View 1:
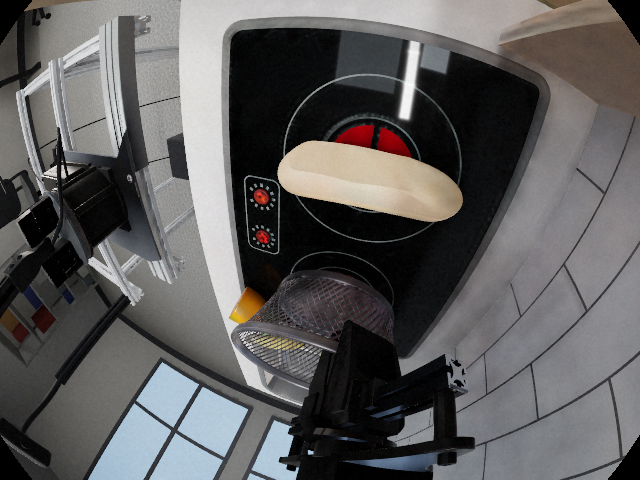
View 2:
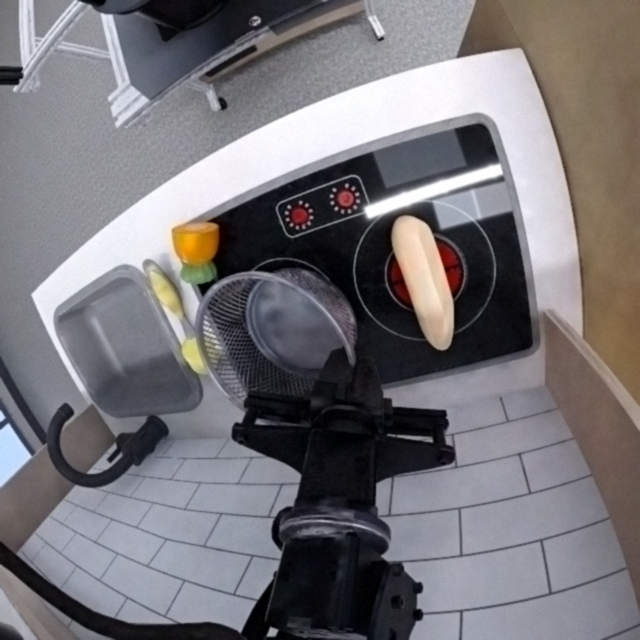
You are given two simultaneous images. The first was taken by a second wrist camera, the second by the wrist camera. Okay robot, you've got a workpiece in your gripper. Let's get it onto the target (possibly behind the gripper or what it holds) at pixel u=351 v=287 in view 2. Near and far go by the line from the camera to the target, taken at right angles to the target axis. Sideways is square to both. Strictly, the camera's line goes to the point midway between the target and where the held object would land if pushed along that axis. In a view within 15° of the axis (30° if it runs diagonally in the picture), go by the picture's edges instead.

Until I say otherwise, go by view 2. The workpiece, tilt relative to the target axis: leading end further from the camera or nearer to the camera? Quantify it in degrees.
nearer, 6°
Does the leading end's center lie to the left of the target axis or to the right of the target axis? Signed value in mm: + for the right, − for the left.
-19.2
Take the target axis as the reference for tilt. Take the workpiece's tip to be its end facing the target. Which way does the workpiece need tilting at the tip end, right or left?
Left
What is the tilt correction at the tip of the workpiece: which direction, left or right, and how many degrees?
Left, 5°
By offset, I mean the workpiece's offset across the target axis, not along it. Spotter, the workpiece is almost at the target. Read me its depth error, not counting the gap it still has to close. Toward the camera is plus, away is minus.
-31.9 mm
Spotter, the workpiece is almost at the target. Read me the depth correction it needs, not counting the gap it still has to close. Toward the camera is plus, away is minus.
+31.9 mm
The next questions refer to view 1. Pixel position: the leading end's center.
(335, 308)
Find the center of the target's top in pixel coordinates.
(345, 239)
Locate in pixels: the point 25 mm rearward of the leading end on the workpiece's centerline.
(324, 339)
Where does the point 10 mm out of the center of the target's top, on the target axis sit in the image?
(341, 248)
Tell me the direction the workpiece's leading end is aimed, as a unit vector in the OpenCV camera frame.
[0.32, -0.67, 0.67]
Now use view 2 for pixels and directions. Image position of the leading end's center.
(300, 324)
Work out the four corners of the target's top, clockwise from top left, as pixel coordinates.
(175, 237), (485, 118), (533, 349), (256, 406)
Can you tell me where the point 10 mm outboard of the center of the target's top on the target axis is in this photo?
(350, 291)
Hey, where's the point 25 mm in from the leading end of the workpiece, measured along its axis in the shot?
(285, 340)
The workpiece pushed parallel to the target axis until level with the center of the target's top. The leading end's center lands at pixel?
(311, 307)
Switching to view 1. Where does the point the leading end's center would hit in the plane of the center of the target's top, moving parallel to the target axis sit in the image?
(345, 278)
